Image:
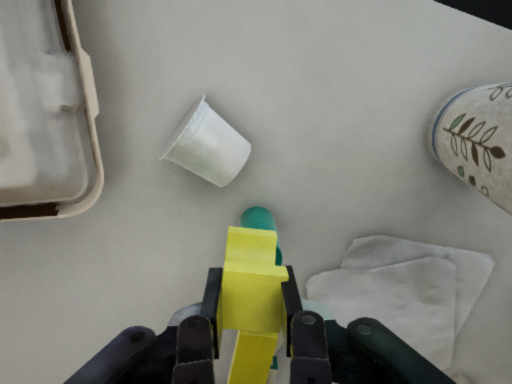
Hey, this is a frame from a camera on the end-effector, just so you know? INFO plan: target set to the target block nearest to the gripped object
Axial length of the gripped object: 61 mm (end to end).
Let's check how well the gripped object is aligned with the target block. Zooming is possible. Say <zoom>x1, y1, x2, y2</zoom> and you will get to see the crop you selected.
<zoom>160, 180, 310, 330</zoom>
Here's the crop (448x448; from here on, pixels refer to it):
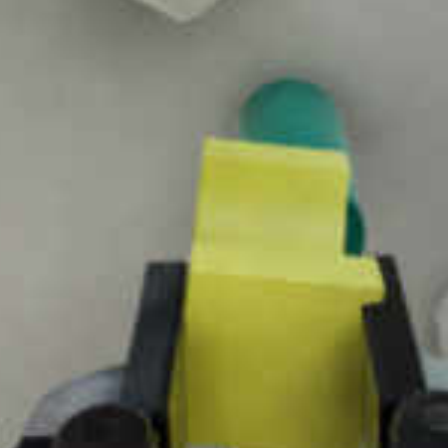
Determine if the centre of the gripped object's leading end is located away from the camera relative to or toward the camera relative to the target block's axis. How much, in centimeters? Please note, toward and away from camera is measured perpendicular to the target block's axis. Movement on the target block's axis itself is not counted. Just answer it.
toward, 0.8 cm
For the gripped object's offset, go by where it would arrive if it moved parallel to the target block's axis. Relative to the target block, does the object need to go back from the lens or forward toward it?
Back from the lens, 8 mm.
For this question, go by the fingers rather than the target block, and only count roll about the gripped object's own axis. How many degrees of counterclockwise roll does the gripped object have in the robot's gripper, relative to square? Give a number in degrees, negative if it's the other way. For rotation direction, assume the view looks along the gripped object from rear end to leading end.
-8.4
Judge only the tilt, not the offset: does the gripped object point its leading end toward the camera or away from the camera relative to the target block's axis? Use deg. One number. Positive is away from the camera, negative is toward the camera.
+5.4
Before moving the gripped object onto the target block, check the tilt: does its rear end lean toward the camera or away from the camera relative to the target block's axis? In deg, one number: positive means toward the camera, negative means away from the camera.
+5.4
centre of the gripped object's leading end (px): (267, 210)
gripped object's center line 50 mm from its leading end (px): (274, 331)
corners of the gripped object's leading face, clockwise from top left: (204, 136), (346, 151), (327, 282), (189, 268)
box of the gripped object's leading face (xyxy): [189, 136, 346, 282]
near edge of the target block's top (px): (296, 178)
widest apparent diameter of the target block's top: 134 px
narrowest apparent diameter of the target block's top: 117 px
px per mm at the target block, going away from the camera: 4.2
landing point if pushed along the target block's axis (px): (267, 206)
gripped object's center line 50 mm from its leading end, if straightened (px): (270, 357)
